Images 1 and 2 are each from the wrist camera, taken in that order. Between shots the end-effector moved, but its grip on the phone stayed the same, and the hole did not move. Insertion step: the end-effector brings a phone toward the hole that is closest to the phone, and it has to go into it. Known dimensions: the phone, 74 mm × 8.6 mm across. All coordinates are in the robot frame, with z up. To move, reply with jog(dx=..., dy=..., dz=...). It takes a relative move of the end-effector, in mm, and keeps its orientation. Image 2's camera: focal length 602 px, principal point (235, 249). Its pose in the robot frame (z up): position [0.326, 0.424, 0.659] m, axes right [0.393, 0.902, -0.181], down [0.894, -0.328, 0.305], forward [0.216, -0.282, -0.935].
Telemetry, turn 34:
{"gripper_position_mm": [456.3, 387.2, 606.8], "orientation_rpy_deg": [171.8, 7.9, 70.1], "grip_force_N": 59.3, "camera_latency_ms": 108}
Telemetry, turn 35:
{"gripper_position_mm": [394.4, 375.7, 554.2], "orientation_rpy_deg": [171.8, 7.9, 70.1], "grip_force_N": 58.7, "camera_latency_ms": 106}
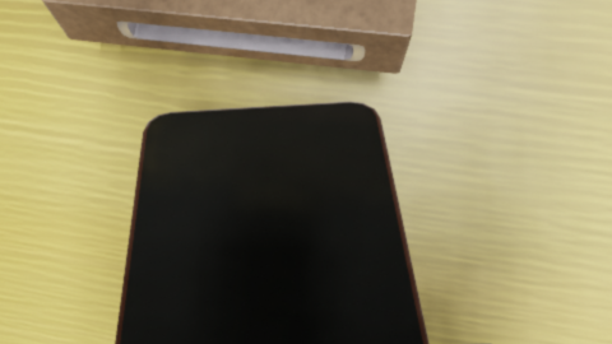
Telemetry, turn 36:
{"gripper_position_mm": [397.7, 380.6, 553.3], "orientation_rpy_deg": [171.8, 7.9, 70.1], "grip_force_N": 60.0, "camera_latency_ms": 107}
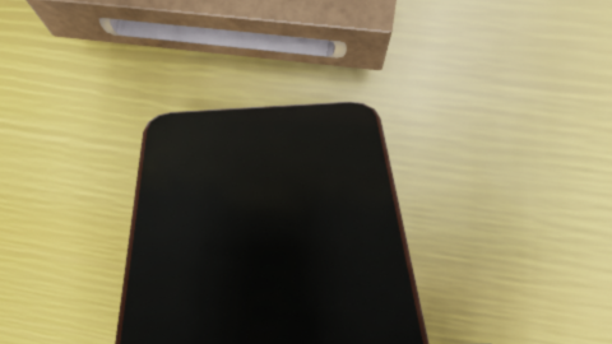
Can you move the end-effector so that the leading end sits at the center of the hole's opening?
jog(dx=-27.3, dy=-4.4, dz=-9.9)
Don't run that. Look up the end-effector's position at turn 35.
[394.4, 375.7, 554.2]
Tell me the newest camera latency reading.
107 ms
